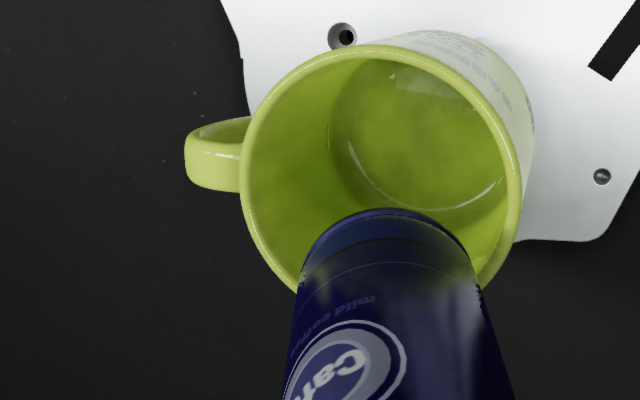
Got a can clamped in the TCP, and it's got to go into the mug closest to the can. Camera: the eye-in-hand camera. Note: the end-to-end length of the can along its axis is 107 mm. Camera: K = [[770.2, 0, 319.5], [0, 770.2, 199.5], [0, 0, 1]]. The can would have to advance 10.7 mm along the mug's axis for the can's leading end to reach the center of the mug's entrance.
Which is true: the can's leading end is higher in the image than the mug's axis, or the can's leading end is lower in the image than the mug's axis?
Lower
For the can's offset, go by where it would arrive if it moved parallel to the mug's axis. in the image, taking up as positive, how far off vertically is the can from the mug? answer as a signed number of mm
-24.4 mm
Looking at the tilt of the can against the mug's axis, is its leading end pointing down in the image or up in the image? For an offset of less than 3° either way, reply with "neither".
Up
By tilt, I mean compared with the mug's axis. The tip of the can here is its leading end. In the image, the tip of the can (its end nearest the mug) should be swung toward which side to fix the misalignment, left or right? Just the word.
right
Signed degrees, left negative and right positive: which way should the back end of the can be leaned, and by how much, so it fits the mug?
-15.5°
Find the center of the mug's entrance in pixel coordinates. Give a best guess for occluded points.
(370, 193)
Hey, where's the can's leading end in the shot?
(386, 287)
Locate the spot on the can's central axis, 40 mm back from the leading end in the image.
(392, 366)
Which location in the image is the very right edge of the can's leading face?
(474, 286)
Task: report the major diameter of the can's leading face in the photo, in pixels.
175 px
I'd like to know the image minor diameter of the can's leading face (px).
155 px
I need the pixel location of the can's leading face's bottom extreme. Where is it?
(384, 361)
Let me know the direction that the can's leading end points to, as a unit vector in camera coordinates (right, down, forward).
[0.04, -0.37, 0.93]
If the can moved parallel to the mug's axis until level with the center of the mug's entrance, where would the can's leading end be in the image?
(394, 274)
